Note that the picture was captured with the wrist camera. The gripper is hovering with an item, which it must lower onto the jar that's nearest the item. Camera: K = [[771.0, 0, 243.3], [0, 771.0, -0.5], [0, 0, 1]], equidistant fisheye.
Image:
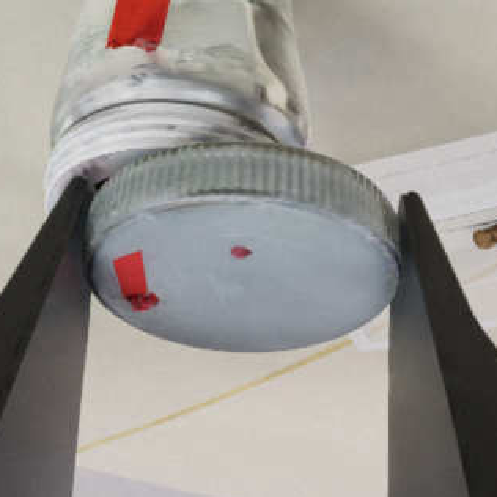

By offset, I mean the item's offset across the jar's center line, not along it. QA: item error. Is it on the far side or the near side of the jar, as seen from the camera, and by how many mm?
Near side, 3 mm
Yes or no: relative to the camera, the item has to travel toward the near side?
No
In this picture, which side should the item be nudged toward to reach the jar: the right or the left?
It should be nudged toward the left.
